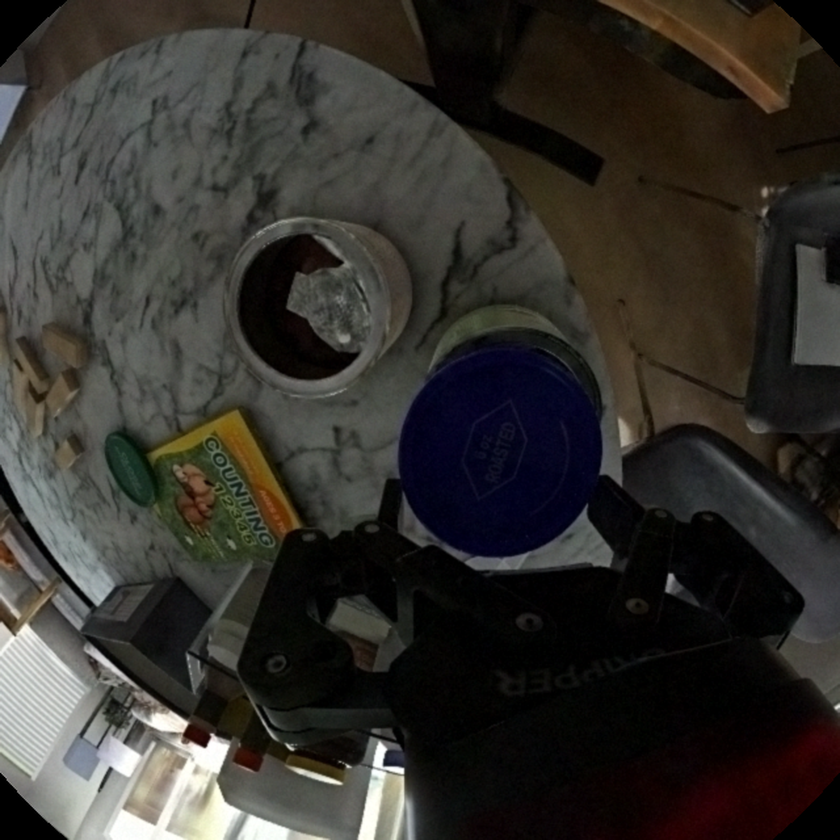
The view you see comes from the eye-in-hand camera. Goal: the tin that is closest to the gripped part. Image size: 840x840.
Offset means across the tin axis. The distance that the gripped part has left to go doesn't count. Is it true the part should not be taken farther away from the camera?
Yes
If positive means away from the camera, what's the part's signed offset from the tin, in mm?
+6.5 mm
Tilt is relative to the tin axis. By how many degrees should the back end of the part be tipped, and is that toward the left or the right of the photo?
15°, toward the left.
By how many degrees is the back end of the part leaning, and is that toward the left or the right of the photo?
15°, toward the right.
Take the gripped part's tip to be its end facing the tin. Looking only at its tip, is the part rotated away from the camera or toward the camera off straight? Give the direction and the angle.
Away from the camera, 19°
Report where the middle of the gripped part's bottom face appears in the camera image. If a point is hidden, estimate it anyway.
(503, 455)
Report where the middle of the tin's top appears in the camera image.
(511, 421)
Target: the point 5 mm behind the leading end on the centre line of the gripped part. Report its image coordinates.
(506, 457)
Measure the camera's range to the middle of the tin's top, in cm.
17.0 cm
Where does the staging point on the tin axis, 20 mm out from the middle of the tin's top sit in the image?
(514, 442)
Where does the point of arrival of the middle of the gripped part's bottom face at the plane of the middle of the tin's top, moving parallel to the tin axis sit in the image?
(501, 435)
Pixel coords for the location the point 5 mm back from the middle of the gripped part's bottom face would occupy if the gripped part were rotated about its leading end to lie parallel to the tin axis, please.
(504, 461)
